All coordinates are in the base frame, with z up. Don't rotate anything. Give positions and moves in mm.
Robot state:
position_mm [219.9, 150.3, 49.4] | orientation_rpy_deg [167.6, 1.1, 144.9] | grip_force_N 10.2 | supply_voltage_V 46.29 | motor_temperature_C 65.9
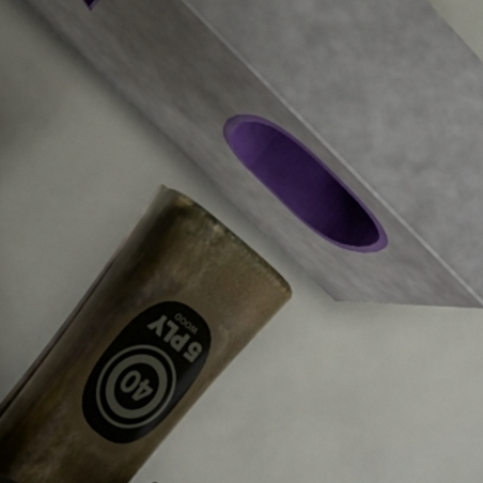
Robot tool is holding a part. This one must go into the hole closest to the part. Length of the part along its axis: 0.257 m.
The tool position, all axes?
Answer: [219.9, 150.3, 49.4]
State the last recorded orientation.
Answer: [167.6, 1.1, 144.9]
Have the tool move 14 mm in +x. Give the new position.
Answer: [233.9, 150.3, 49.4]
